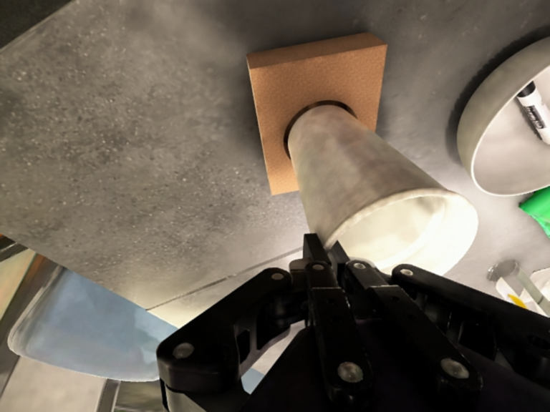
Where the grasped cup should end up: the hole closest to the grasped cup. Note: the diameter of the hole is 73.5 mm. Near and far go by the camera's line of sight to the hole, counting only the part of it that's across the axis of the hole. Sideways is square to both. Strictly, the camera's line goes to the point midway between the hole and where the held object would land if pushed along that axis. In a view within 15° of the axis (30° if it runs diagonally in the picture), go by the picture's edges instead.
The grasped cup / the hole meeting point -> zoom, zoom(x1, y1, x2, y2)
zoom(170, 20, 480, 330)
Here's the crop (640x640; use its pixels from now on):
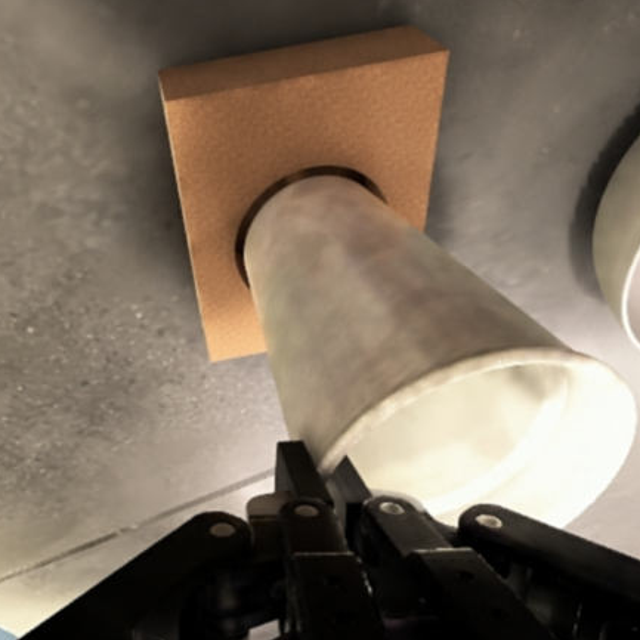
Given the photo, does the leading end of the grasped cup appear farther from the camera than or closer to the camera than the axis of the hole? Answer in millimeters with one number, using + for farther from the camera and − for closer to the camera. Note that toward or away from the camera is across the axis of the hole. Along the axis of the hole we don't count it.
-1.1
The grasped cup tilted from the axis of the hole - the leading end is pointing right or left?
Left
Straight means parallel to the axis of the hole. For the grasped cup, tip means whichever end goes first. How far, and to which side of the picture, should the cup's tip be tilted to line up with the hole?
2.9° to the right
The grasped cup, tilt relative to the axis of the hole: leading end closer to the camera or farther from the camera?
Farther
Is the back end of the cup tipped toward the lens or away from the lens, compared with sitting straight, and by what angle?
Toward the lens, 3.1°
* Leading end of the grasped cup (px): (312, 244)
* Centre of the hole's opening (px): (313, 243)
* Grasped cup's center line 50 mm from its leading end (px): (349, 301)
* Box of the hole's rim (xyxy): [234, 165, 390, 307]
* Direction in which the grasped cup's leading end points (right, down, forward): [-0.17, -0.63, 0.76]
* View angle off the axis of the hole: 35.0°
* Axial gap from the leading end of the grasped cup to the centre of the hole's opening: 2.5 mm
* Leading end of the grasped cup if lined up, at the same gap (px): (314, 245)
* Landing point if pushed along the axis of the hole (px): (311, 241)
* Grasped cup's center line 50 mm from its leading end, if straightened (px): (345, 309)
